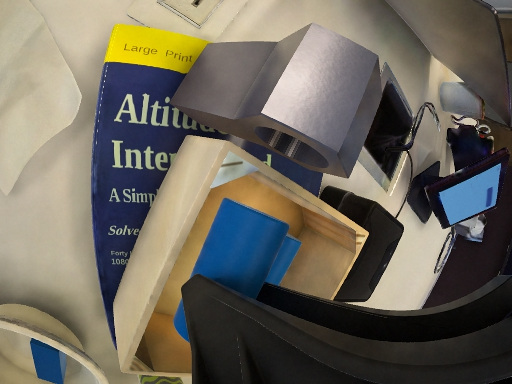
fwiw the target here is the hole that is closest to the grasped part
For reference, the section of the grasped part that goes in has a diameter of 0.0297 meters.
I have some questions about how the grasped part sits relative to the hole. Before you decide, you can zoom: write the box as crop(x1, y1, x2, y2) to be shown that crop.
crop(190, 40, 410, 260)
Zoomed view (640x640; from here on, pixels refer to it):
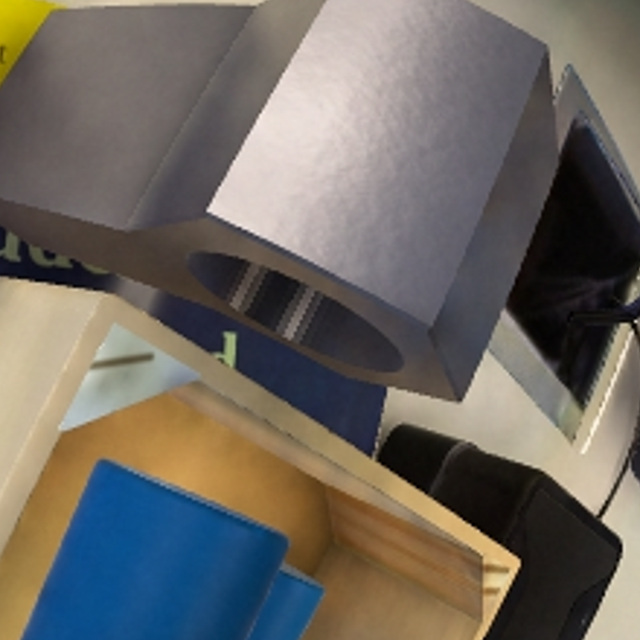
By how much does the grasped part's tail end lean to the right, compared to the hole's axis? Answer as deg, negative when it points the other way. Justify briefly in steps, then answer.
Leading end at (195, 496)
20 mm back along its center line: (139, 626)
If it were straight, that would be at (131, 621)
The difference has a component of 9.8 px to the right
At about 7.08 px/mm, that's 9.8 / 7.08 = 1.4 mm
Its tail end leans asin(1.4 / 20) = 4° that way, so its leading end points to the left
=> 4
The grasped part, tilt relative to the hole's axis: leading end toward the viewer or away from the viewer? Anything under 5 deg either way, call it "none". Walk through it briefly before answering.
Leading end at (195, 496)
20 mm back along its center line: (139, 626)
If it were straight, that would be at (131, 621)
The difference has a component of 1.2 px toward the viewer
At about 1.82 px/mm, that's 1.2 / 1.82 = 0.7 mm
Its tail end leans asin(0.7 / 20) = 2° that way, so its leading end points away from the viewer
=> none
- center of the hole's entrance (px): (293, 314)
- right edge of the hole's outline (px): (400, 371)
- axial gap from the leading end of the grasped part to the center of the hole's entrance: 28.3 mm
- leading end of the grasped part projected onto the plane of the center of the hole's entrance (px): (287, 316)
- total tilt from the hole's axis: 4 deg
